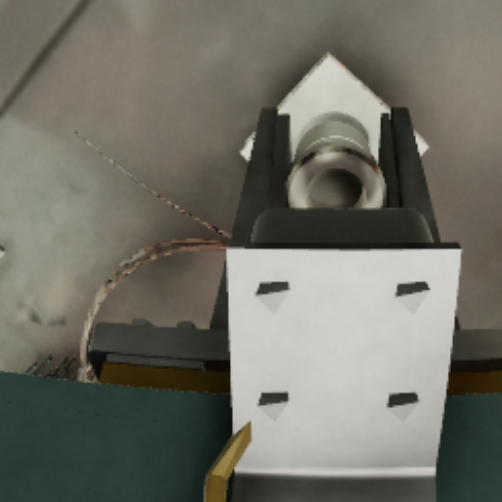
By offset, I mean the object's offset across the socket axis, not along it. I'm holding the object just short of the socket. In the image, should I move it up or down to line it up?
down
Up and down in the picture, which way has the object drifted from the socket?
Up
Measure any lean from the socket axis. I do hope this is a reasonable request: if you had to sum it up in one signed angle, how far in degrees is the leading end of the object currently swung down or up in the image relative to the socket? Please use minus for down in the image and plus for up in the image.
-2°
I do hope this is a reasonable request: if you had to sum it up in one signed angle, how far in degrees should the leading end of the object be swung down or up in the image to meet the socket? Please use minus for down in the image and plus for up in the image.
+2°
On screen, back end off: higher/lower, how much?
Higher, 2°
